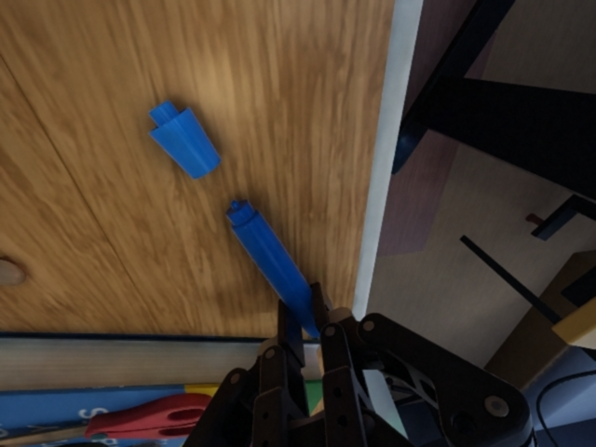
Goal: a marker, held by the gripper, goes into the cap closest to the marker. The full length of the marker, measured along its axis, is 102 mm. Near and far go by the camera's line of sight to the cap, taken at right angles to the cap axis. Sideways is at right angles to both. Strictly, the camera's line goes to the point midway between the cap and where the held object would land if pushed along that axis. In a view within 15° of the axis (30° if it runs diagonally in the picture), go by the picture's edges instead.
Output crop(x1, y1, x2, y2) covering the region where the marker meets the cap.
crop(170, 140, 310, 280)
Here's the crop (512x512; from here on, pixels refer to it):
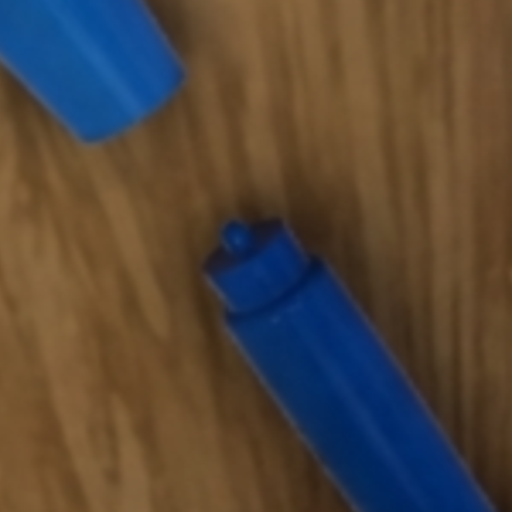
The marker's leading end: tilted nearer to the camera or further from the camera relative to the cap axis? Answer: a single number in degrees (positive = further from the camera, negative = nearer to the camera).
5
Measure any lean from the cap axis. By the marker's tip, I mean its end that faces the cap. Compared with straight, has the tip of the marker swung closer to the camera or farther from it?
farther
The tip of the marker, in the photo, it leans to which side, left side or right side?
right
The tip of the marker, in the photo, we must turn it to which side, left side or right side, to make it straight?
left
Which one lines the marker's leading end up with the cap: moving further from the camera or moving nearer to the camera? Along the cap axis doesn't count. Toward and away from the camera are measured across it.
nearer
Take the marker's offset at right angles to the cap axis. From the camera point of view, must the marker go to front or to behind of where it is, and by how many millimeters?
To front, 3.6 mm
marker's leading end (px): (227, 222)
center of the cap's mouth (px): (134, 106)
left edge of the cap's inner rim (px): (86, 138)
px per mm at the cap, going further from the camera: 2.1
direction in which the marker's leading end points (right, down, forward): [-0.44, -0.77, -0.47]
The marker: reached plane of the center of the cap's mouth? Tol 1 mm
no
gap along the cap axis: 19.3 mm
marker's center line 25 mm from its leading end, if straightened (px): (328, 352)
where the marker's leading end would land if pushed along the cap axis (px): (130, 99)
